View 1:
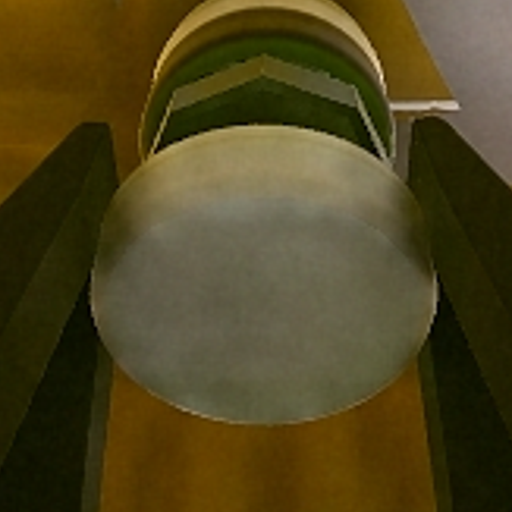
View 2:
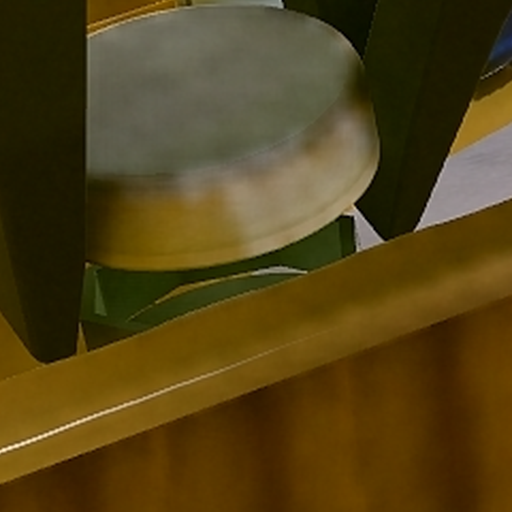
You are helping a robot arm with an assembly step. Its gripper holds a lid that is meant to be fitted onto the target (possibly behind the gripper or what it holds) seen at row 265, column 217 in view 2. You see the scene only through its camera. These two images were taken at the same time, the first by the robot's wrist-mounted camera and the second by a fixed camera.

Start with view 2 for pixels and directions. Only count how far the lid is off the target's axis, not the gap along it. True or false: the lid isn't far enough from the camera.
True
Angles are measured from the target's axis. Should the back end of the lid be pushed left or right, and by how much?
Left, 3°
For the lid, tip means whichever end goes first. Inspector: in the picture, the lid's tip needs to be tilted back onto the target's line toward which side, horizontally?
Right
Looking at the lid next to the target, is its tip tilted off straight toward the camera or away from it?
Its tip is tilted off away from the camera.
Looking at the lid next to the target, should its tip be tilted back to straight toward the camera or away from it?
Its tip should be tilted back toward the camera.
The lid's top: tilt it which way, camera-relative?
Away from the camera.
